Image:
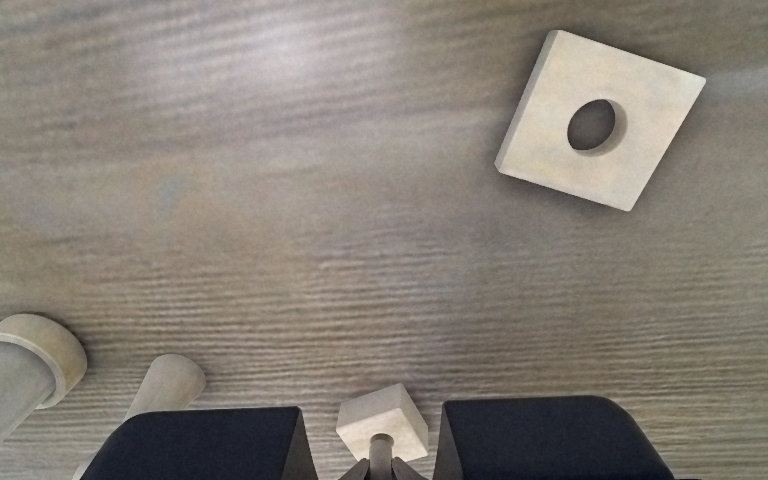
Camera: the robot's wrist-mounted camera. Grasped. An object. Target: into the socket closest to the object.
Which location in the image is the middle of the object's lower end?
[380, 450]
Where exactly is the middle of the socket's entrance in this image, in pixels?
[382, 442]
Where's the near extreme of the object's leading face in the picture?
[381, 438]
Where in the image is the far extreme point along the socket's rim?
[381, 450]
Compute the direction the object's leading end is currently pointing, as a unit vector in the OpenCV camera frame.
[-0.01, 0.04, 1.00]
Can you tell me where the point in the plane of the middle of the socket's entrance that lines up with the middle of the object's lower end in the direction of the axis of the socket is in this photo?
[382, 426]
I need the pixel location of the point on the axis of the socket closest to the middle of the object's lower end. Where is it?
[380, 467]
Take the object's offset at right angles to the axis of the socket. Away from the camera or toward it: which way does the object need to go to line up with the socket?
away
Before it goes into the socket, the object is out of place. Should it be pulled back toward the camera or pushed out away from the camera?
Pushed out
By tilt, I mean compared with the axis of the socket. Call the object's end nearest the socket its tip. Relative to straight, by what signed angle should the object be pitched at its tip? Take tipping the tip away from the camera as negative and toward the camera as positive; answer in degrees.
+28°
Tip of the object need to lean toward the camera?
Yes
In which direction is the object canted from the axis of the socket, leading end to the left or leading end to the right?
left
